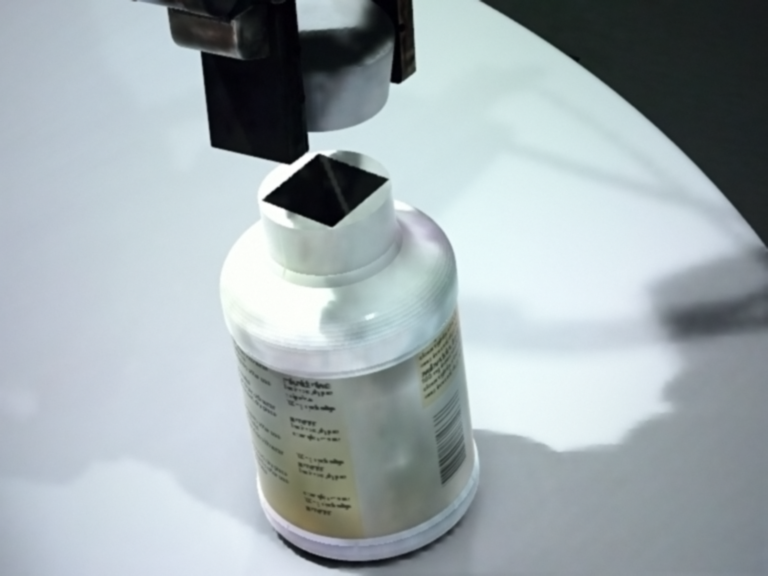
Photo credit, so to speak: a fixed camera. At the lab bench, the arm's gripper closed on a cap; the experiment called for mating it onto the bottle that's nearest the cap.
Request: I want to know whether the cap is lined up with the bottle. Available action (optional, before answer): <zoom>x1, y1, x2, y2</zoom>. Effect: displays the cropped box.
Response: <zoom>100, 0, 470, 370</zoom>
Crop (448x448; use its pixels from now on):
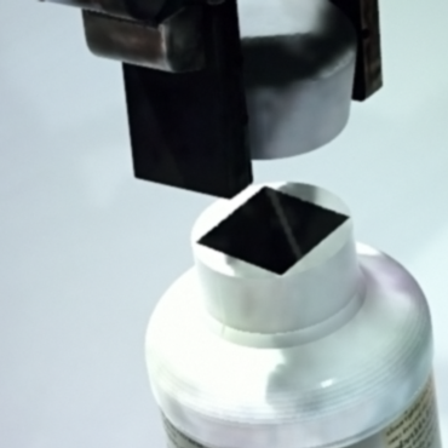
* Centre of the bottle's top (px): (271, 229)
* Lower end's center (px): (242, 101)
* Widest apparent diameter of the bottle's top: 163 px
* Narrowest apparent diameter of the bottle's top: 94 px
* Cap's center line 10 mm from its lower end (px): (247, 54)
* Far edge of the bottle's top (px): (264, 183)
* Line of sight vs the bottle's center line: 55 deg
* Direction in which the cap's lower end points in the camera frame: [-0.09, 0.80, 0.59]
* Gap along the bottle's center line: 29 mm
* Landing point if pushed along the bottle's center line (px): (262, 230)
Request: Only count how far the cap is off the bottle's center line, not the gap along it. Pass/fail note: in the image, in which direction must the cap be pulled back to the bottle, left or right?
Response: Right
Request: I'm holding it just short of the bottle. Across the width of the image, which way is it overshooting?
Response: To the left.
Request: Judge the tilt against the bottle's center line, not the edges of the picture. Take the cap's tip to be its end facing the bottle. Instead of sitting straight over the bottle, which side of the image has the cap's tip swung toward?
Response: Left
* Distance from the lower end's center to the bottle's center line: 2 mm
